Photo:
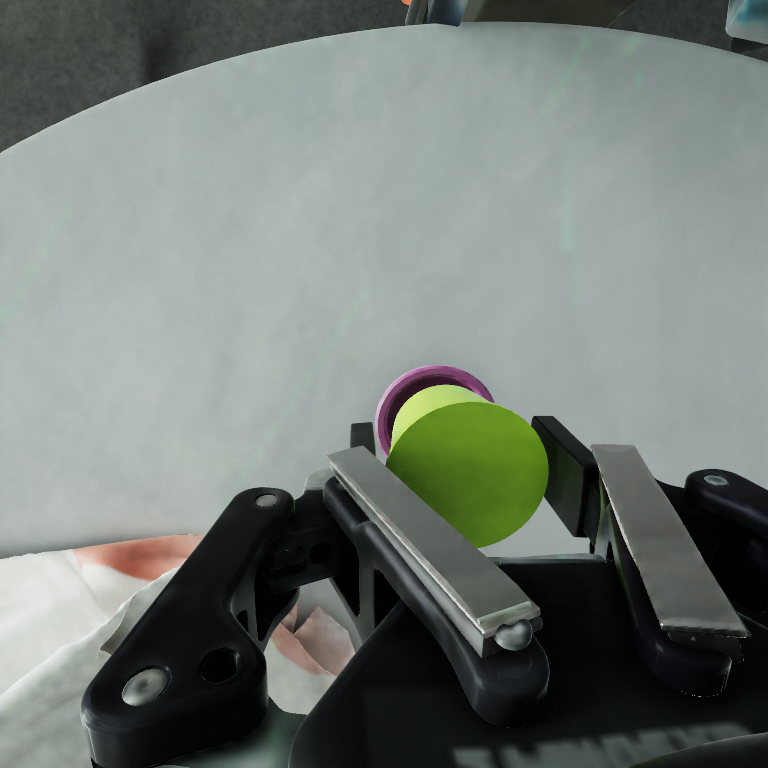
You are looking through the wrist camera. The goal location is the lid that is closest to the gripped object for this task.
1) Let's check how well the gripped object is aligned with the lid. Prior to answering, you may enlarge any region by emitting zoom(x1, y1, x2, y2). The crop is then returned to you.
zoom(350, 310, 550, 510)
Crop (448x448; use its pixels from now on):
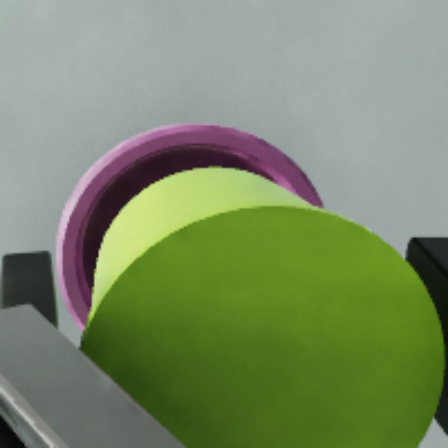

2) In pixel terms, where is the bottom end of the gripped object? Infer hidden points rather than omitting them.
[208, 270]

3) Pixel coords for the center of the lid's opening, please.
[195, 255]

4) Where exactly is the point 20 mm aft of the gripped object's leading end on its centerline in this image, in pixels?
[233, 307]

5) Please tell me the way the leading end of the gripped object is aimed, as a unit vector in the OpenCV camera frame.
[-0.07, -0.19, 0.98]

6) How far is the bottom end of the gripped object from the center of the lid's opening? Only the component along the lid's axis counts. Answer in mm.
19 mm

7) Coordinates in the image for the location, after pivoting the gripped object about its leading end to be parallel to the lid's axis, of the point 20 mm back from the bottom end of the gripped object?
[232, 300]

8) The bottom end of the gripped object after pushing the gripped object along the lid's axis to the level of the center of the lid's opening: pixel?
[189, 247]

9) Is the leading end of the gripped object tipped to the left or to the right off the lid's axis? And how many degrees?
0.4 degrees left

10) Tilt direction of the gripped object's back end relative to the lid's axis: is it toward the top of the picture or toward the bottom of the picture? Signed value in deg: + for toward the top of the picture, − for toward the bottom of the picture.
-3.3

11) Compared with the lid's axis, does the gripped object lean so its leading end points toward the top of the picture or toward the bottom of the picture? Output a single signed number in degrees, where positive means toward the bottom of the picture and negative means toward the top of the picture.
-3.3

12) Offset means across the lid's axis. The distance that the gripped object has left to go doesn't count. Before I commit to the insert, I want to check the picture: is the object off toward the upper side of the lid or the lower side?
It's off toward the upper side in the picture.

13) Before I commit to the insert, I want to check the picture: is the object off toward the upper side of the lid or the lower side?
It's off toward the upper side in the picture.
